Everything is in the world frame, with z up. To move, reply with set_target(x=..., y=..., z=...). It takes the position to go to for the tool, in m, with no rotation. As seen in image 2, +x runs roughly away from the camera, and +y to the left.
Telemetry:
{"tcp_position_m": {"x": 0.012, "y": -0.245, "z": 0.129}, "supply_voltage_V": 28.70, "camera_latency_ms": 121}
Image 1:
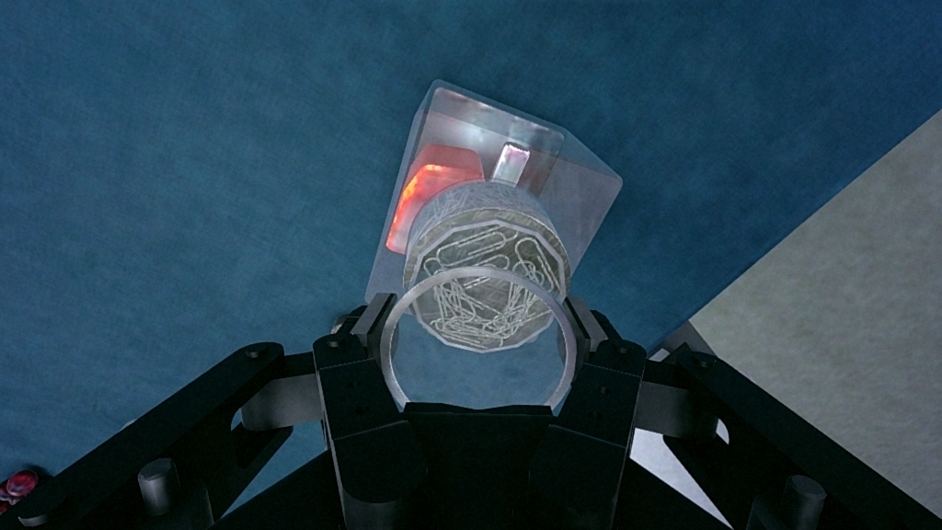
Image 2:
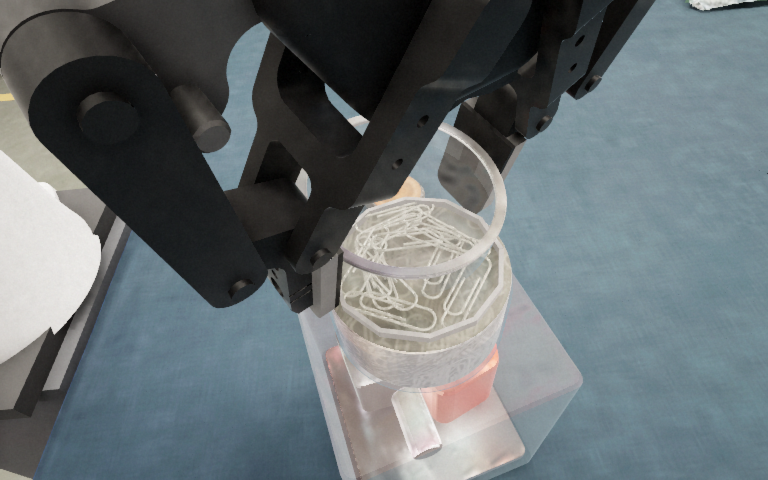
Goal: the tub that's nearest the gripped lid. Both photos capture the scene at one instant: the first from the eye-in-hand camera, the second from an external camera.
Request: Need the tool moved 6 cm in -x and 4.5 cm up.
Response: set_target(x=-0.048, y=-0.245, z=0.174)
